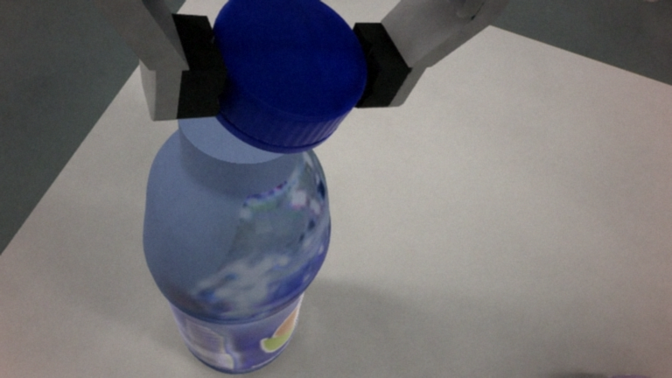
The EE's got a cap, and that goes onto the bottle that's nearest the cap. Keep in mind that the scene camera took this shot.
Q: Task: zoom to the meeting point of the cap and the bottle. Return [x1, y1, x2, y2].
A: [140, 0, 430, 290]
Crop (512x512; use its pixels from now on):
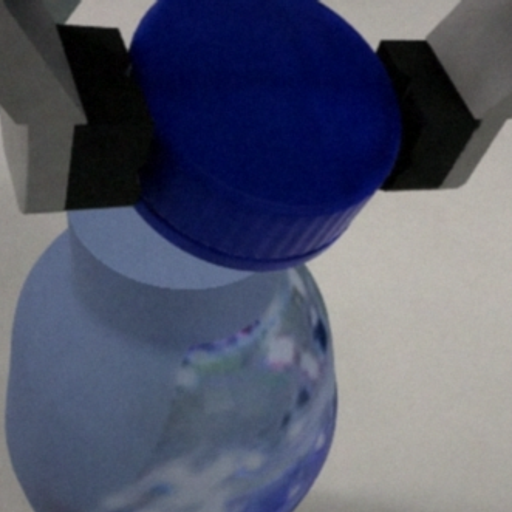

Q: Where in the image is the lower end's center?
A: (238, 155)

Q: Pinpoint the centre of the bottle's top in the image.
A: (181, 200)

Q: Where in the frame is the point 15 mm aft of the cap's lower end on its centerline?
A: (268, 98)

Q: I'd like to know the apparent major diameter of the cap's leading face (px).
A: 265 px

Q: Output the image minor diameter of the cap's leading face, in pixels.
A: 207 px

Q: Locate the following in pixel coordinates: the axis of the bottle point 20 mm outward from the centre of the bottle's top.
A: (183, 105)

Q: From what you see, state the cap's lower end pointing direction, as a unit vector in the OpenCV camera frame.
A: [-0.40, 0.35, 0.85]

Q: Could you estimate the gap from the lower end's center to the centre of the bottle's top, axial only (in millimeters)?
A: 5.4 mm

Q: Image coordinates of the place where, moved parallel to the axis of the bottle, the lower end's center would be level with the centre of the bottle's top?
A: (235, 178)

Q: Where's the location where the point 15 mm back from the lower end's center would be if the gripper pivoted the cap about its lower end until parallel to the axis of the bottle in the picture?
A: (246, 81)

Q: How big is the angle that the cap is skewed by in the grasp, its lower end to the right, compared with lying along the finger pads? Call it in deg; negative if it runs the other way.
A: 0.6

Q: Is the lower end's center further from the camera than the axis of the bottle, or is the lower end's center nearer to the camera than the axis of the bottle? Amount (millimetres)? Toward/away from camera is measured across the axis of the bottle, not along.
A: further, 5.7 mm

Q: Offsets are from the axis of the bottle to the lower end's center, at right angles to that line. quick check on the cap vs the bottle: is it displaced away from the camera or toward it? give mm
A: away from the camera, 5.7 mm

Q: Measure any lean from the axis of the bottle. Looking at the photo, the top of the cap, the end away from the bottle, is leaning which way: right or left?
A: right

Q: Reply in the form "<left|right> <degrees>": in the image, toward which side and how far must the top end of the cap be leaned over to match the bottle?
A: left 12.6

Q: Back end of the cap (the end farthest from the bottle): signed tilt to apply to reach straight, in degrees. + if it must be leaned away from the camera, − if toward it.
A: 9.0°

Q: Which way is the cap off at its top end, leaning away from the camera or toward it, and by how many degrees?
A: Toward the camera, 9.0°

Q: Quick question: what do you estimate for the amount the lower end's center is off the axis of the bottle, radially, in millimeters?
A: 10.1 mm
